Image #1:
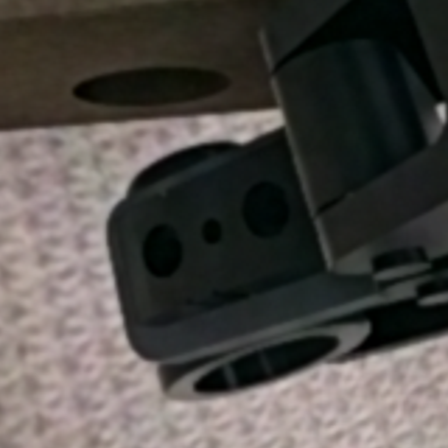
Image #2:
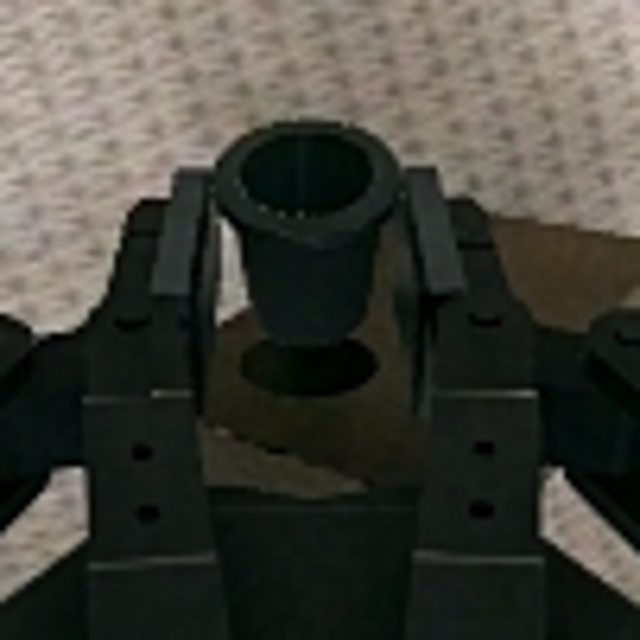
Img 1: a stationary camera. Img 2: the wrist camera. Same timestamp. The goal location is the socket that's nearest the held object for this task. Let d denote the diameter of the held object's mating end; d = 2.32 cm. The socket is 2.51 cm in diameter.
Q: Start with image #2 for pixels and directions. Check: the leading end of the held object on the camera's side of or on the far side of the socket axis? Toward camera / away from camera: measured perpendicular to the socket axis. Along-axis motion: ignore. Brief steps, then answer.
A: Image #2: leading end at (309, 307), socket at (308, 363)
Image #1: leading end at (186, 170), socket at (150, 88)
Let g be the gap along the axis, d the offset away from image #2's camera, and s the offset to the right in image #2
s ≈ 0.2 mm
In image #2 it looks 9.7 mm out along the axis: 0.88 g + 0.48 d = 9.7
In image #1 it looks 4.3 mm across the axis (right is positive): -0.77 d - 0.63 s = 4.3
Solving: g = 14.2 mm, d = -5.7 mm
Answer: camera's side
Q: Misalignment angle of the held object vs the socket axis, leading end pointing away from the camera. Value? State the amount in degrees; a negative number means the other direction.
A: 20
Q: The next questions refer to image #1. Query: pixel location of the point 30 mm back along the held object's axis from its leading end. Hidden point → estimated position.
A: (265, 362)
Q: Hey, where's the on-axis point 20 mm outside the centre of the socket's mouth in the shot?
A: (160, 213)
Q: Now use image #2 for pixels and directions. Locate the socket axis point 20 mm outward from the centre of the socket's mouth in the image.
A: (308, 263)
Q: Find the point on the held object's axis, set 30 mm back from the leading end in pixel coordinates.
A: (306, 173)
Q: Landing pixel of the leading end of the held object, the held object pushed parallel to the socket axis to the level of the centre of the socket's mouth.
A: (309, 378)
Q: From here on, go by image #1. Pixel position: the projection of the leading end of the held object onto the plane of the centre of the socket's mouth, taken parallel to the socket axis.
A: (178, 80)
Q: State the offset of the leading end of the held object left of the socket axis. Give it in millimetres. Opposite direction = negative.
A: -4.4
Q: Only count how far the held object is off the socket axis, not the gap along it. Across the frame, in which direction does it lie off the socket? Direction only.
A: right
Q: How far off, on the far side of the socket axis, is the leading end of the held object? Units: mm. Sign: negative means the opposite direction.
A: -3.8
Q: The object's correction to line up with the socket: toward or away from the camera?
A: Away
